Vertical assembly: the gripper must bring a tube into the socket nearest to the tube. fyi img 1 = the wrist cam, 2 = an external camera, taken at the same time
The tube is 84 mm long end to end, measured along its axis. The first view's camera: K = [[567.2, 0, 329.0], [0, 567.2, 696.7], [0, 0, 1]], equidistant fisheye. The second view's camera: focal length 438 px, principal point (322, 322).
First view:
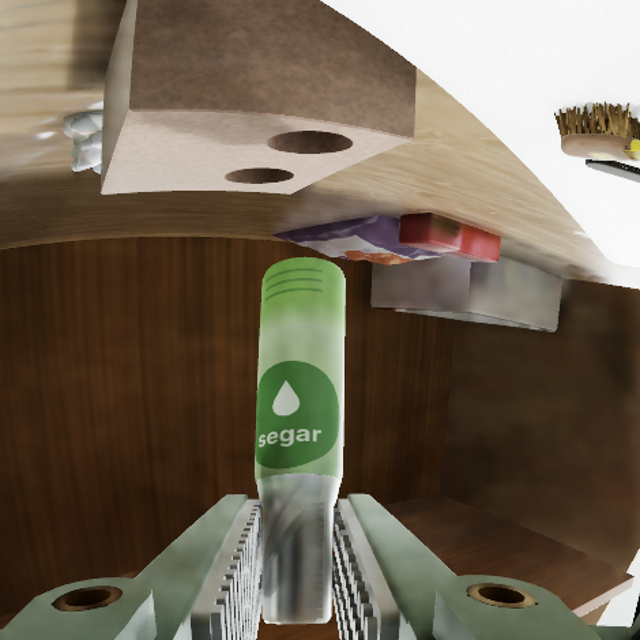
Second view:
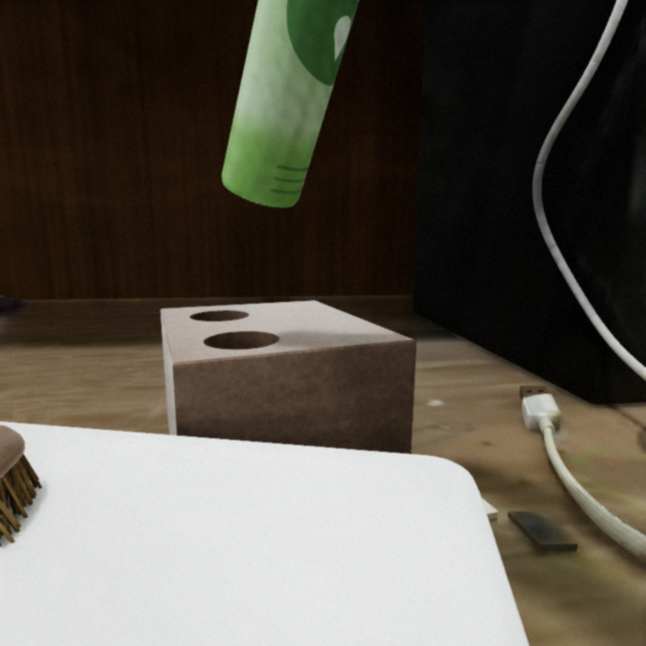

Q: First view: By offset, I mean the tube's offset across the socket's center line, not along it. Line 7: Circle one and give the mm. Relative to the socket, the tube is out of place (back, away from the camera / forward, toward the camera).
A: Forward, toward the camera, 9 mm
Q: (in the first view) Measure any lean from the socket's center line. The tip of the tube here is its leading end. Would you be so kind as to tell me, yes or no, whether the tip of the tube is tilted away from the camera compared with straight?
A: Yes
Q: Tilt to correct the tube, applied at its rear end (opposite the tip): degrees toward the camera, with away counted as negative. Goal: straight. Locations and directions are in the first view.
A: -26.5°
